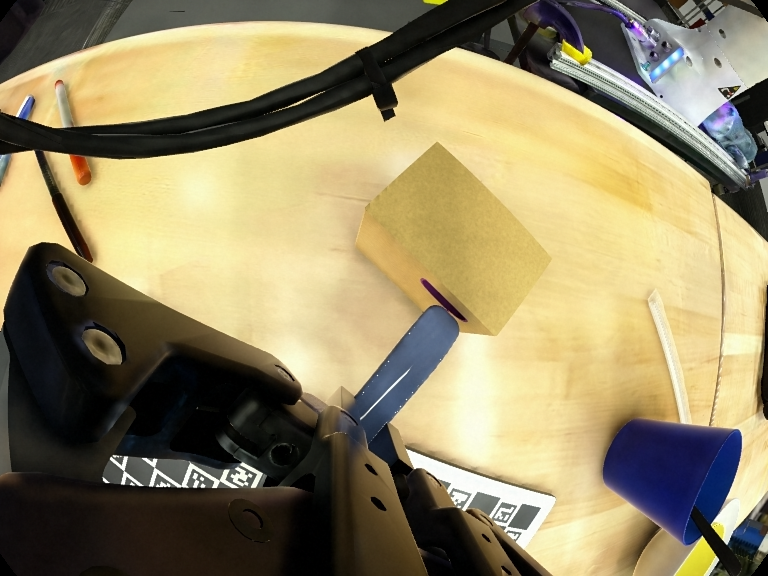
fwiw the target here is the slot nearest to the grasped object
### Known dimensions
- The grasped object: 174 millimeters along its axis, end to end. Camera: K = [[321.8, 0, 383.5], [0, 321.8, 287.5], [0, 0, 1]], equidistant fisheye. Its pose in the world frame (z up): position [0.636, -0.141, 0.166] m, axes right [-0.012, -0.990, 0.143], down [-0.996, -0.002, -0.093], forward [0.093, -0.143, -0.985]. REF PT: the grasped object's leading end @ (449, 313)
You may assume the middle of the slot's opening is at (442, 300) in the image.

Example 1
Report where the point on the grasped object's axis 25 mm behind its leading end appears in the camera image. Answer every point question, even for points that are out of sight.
(412, 360)
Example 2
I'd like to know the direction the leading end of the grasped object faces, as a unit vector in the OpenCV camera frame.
[0.63, -0.70, 0.33]
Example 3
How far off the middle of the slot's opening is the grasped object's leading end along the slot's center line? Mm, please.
2 mm
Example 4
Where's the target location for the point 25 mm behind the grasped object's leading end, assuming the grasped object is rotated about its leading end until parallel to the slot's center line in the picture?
(408, 359)
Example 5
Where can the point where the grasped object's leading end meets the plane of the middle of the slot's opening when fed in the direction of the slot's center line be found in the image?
(452, 309)
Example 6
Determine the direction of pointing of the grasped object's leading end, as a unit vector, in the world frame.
[0.72, -0.67, -0.17]
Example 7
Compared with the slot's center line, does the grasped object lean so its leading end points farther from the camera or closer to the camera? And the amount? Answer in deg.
9° farther
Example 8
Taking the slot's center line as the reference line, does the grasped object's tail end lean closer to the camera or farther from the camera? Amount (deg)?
9° closer
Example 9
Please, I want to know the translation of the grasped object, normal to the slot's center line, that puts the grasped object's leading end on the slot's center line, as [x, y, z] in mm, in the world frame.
[3.6, 3.8, -1.7]
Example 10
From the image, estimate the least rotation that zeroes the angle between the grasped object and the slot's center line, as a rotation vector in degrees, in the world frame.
[-7, -7, 0]
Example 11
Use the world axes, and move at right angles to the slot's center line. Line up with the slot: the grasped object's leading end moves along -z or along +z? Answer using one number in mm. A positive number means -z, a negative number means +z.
2
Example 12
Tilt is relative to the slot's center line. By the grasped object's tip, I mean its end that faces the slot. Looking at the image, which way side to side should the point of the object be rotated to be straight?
Right
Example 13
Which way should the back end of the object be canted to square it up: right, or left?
It should be canted left.
